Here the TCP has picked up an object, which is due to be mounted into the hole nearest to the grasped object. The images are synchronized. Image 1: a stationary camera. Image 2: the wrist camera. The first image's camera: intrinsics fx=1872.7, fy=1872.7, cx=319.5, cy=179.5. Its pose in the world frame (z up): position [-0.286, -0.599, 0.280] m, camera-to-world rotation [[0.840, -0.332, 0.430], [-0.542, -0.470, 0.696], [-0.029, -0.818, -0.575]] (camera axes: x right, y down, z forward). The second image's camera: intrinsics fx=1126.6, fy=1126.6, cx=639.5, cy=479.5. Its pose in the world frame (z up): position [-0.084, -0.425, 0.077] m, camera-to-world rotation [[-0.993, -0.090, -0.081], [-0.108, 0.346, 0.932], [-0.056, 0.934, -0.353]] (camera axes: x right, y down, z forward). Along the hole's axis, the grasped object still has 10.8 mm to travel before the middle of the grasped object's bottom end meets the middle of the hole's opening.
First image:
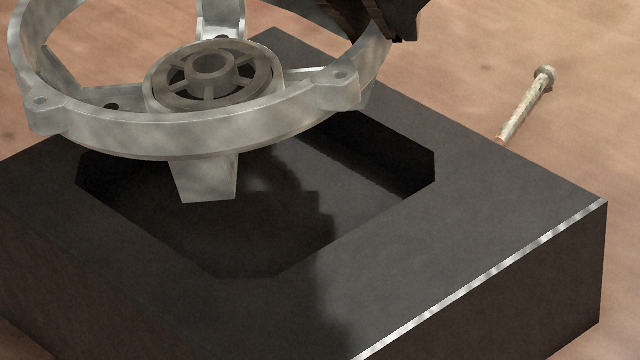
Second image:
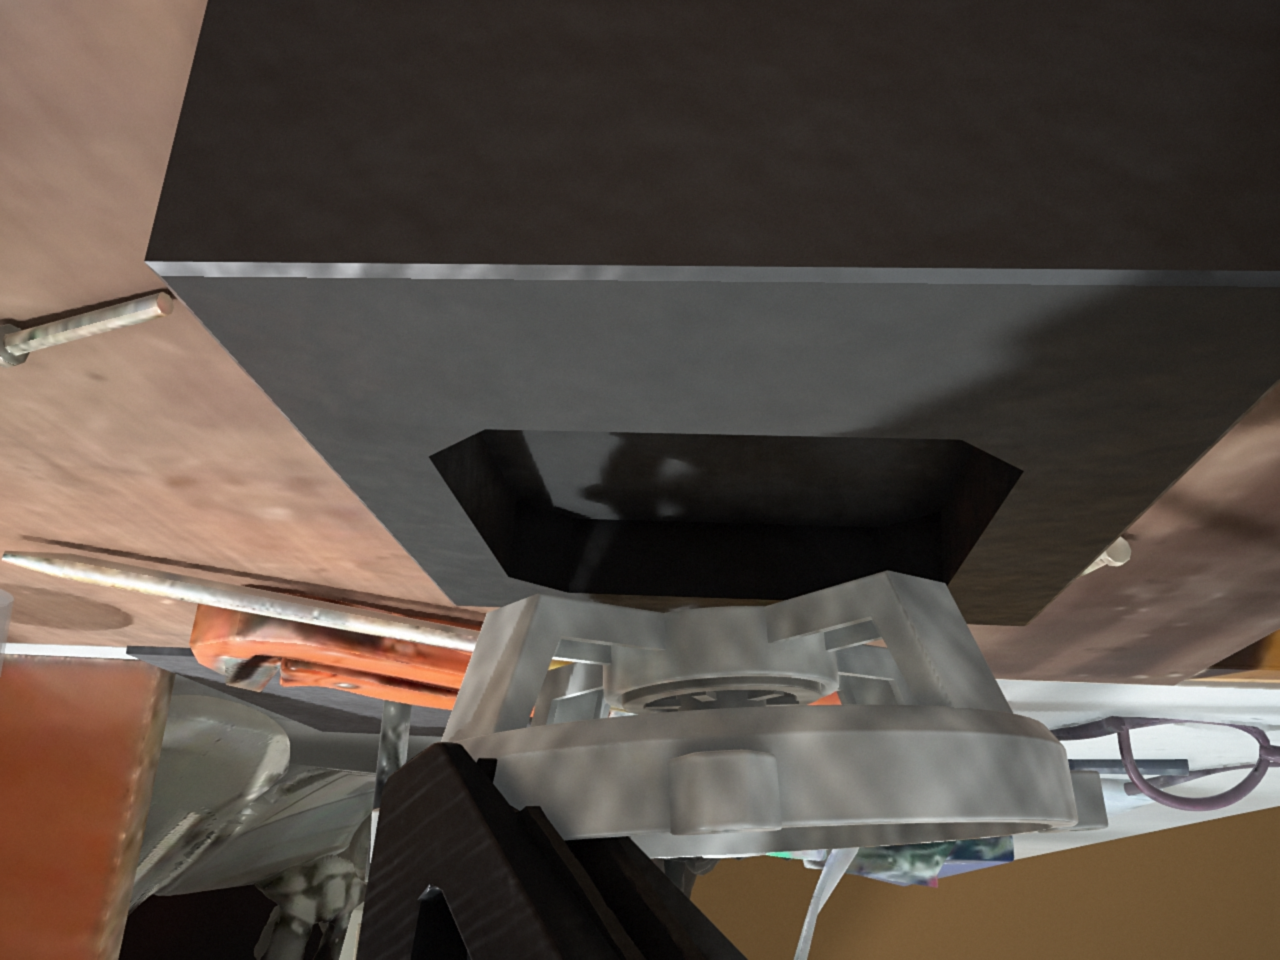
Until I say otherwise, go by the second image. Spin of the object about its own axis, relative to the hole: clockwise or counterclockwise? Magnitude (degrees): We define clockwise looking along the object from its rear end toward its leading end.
Counterclockwise, 1 degree
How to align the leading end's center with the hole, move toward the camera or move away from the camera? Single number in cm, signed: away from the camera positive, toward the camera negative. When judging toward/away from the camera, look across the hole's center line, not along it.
-1.3
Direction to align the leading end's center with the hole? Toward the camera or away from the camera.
Toward
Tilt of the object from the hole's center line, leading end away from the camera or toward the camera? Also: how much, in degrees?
Toward, 1 degree
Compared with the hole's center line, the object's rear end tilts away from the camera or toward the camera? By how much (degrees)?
Away, 1 degree
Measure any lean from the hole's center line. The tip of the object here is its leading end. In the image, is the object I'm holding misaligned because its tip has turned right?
No
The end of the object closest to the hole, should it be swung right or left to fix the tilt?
It should be swung right.
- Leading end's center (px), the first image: [217, 107]
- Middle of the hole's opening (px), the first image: [255, 167]
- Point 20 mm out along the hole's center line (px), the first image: [251, 96]
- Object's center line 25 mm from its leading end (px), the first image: [201, 19]
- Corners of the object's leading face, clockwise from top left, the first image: [45, 122], [226, 11], [391, 92], [206, 219]
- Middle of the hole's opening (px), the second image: [720, 533]
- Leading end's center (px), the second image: [716, 633]
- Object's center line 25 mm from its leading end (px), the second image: [729, 814]
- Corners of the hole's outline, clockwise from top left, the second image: [408, 427], [1043, 441], [934, 605], [517, 591]
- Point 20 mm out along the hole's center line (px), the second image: [716, 680]
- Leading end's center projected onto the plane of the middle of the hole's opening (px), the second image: [719, 561]
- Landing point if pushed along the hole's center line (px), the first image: [219, 145]
